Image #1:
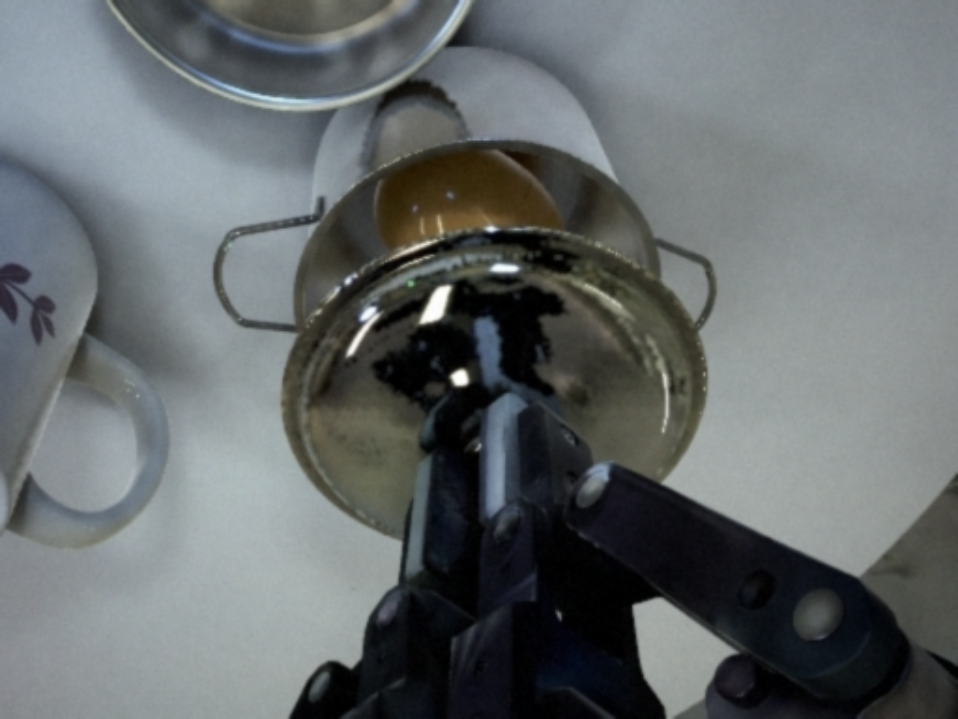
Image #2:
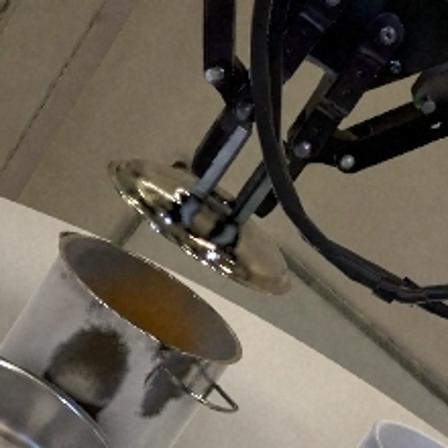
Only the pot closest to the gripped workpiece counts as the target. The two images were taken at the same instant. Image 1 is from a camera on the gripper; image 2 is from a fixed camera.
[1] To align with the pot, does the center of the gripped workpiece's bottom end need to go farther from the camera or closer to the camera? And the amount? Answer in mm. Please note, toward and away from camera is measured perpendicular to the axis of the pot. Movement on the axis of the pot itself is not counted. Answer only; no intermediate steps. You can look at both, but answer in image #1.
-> 0.2 mm closer
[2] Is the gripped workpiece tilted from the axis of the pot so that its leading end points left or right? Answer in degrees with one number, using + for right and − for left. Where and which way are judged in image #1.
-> +2
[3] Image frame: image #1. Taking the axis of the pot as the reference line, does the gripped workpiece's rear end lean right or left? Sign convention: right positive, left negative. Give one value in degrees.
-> -2
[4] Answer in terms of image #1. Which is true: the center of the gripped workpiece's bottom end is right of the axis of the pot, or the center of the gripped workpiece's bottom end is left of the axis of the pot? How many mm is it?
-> 0.4 mm left
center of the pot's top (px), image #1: [480, 309]
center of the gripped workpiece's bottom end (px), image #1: [496, 411]
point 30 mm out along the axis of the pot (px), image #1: [493, 384]
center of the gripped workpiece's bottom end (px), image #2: [201, 226]
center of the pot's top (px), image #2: [153, 297]
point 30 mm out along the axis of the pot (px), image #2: [189, 242]
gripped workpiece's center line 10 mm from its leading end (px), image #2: [214, 208]
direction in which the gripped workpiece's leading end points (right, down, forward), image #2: [-0.57, 0.77, 0.27]
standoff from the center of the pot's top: 39.0 mm
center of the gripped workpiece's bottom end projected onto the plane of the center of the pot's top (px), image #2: [154, 297]
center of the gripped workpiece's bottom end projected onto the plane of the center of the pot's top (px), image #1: [479, 310]
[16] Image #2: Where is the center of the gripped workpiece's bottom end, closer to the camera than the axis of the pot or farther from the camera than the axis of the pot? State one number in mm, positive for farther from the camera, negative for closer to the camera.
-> -0.1
